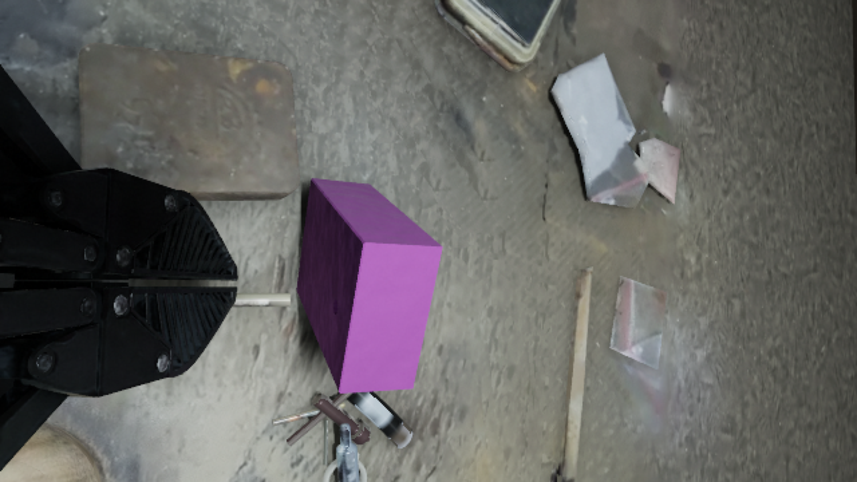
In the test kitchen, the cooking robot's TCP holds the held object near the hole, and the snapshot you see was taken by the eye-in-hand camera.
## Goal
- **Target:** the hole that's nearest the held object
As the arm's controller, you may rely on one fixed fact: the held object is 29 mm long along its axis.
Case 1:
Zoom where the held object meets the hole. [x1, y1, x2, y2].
[190, 210, 350, 370]
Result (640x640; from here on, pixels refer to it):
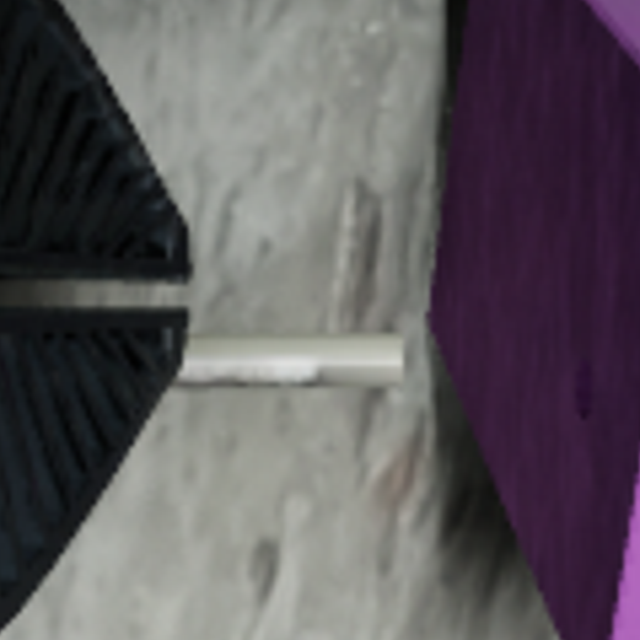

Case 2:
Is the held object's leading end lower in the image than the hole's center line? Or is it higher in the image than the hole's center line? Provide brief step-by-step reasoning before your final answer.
Leading end at (402, 360), hole at (584, 387)
Gap along the axis ≈ 16.6 mm
Pushed straight in, it lands at (585, 362)
Its miss has a component of 25.8 px up in the image
Scale that way ≈ 10.94 px/mm
Offset = 25.8 / 10.94 = 2.4 mm
Answer: Higher

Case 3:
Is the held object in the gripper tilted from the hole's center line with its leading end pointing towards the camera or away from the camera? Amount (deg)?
Towards, 11°

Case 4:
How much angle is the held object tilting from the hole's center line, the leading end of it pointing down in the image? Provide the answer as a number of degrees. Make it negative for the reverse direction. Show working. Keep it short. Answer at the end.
Leading end at (402, 360)
10 mm back along its center line: (285, 361)
If it were straight, that would be at (286, 359)
The difference has a component of 2.1 px down in the image
At about 11.52 px/mm, that's 2.1 / 11.52 = 0.2 mm
Its rear end leans asin(0.2 / 10) = 1° that way, so its leading end points up in the image
Answer: -1
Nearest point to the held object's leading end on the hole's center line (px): (401, 387)
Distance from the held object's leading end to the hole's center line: 2.4 mm
